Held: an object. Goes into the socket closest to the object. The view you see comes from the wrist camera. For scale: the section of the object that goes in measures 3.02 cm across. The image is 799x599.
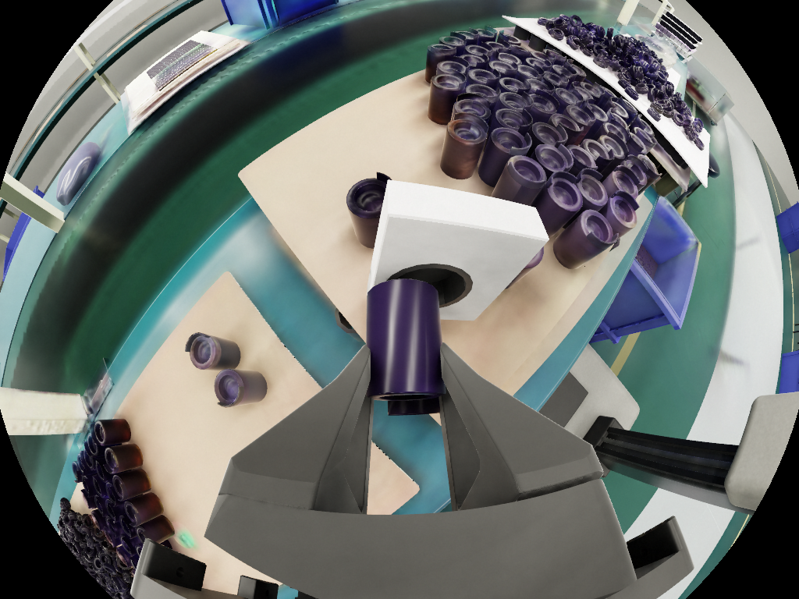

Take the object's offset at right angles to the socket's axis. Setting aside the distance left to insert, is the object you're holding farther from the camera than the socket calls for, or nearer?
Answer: Nearer
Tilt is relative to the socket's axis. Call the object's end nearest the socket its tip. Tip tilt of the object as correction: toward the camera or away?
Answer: As correction, the tip should be tilted 3° away from the camera.
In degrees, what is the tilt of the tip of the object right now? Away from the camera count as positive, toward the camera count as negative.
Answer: -3°
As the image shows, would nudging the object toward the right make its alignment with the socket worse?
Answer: No
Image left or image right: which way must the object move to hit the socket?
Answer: Image right
